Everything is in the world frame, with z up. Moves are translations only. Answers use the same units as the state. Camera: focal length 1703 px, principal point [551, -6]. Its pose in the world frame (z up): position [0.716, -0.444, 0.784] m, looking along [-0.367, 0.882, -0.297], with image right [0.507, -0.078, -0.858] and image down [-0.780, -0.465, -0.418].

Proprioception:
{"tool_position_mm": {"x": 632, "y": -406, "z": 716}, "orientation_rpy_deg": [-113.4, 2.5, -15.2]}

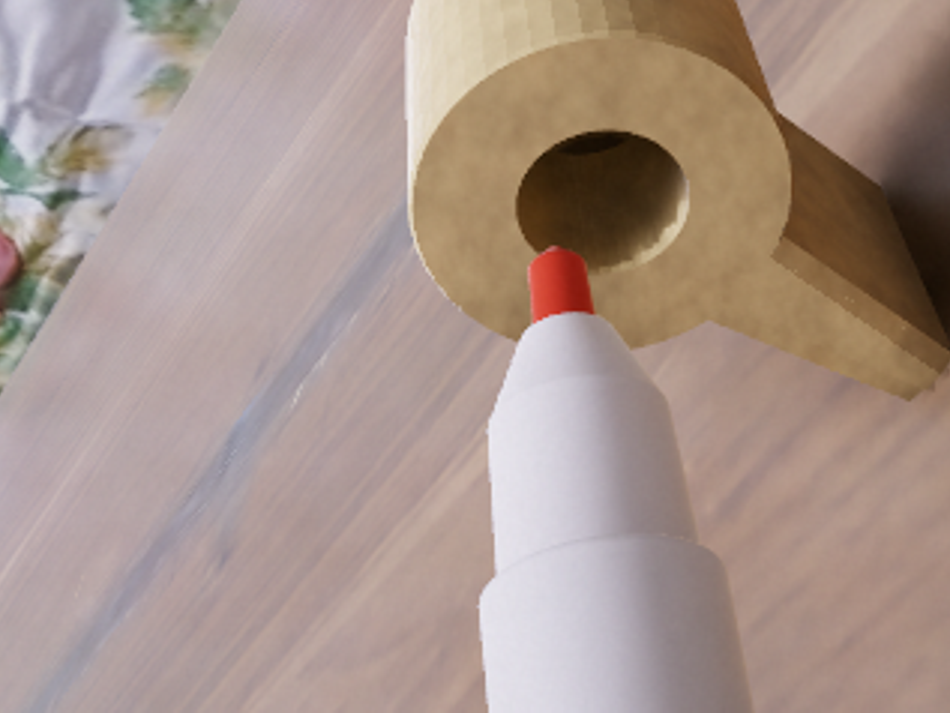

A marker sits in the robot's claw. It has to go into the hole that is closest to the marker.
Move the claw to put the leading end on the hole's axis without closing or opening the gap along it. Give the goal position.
{"x": 632, "y": -406, "z": 710}
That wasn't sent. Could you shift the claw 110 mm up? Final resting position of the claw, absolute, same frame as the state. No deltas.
{"x": 632, "y": -406, "z": 826}
